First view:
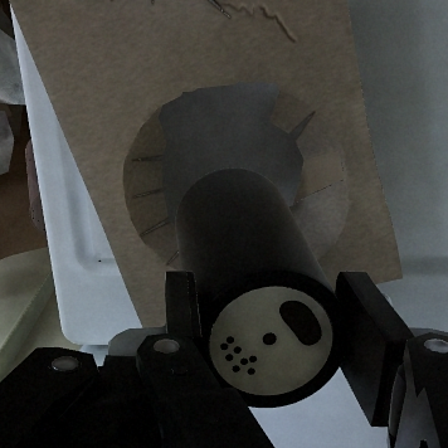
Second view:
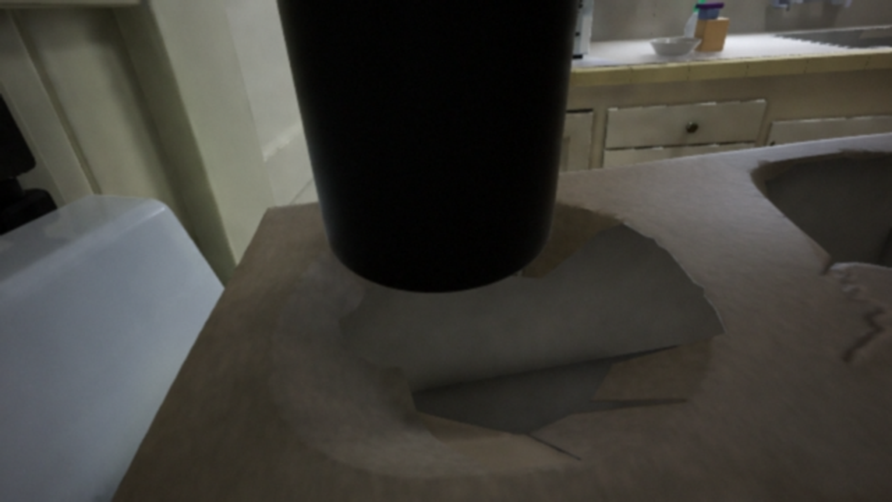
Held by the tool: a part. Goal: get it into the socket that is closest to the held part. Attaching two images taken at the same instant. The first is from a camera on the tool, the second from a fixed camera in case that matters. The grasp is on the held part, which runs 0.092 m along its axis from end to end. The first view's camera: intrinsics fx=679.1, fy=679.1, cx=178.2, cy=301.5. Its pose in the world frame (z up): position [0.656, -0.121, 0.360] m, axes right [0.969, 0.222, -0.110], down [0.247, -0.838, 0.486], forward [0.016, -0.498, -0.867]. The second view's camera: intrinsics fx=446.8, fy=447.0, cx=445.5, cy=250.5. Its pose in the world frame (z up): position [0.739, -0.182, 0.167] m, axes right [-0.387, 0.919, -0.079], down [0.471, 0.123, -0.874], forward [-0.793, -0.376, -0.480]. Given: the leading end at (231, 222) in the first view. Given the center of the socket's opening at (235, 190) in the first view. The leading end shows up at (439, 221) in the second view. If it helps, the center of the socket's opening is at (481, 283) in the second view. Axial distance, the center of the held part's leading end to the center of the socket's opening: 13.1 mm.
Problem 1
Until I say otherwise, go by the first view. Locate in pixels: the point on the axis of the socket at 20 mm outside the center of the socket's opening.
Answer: (232, 210)

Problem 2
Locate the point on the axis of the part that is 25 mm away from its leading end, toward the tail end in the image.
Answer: (239, 246)

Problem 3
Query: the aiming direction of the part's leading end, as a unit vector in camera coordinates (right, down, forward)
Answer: [-0.03, -0.42, 0.91]

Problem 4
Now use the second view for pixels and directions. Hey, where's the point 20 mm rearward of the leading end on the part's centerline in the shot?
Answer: (434, 115)

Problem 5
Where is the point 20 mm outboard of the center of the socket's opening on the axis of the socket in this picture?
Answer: (476, 186)

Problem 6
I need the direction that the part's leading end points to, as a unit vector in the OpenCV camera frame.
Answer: [0.03, 0.79, 0.61]

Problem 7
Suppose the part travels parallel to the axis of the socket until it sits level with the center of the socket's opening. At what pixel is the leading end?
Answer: (444, 281)

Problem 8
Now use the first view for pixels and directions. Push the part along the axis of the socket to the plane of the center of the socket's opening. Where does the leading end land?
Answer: (232, 209)

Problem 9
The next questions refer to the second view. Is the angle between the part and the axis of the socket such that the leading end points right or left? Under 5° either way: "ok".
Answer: ok

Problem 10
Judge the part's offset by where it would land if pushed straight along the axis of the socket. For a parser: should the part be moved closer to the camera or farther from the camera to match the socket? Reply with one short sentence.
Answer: It should be moved closer to the camera.

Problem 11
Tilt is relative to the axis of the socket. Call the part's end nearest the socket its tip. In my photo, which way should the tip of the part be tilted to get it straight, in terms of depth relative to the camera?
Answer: Toward the camera

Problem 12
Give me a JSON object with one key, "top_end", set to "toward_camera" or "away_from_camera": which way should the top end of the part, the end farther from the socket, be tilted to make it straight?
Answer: {"top_end": "away_from_camera"}

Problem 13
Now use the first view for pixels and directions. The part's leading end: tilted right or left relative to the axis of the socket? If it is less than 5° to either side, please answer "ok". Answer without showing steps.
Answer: left
